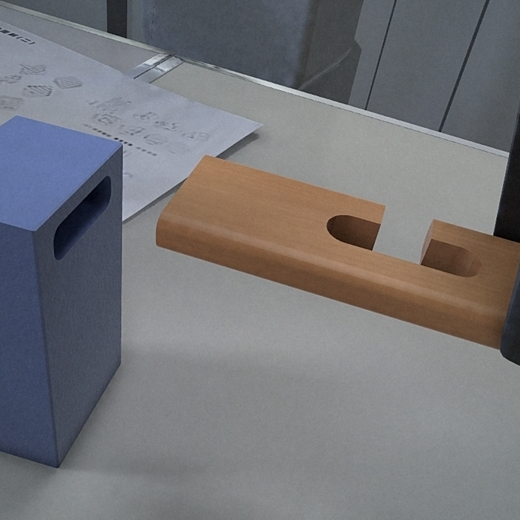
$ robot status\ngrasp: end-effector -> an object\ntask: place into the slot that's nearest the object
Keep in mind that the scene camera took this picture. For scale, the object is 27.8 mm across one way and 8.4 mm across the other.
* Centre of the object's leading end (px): [183, 198]
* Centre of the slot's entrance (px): [84, 215]
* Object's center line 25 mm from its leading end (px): [297, 231]
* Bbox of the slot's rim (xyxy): [53, 175, 111, 260]
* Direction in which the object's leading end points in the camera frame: [-0.95, -0.29, 0.11]
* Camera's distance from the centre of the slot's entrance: 14.6 cm
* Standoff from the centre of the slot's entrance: 24.5 mm
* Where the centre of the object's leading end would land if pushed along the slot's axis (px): [73, 169]

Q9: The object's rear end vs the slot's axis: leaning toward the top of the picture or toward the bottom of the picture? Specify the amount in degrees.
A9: 2° down

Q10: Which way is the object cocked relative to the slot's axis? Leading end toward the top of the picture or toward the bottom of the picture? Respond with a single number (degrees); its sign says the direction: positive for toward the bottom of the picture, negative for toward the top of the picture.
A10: -2

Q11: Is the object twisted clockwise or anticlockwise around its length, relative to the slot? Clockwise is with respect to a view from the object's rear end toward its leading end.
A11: Anticlockwise

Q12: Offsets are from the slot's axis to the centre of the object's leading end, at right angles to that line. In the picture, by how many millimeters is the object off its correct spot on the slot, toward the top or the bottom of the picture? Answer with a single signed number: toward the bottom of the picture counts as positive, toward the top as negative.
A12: -9.4 mm

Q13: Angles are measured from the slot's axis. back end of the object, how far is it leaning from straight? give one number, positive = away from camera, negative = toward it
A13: -3°

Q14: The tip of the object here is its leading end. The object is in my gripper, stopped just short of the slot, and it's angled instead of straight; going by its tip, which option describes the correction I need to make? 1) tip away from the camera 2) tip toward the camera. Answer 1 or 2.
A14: 2

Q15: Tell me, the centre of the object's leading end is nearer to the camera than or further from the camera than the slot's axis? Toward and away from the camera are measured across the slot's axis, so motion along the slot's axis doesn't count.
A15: Nearer

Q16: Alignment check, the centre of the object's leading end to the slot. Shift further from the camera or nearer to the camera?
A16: Further
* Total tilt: 3°
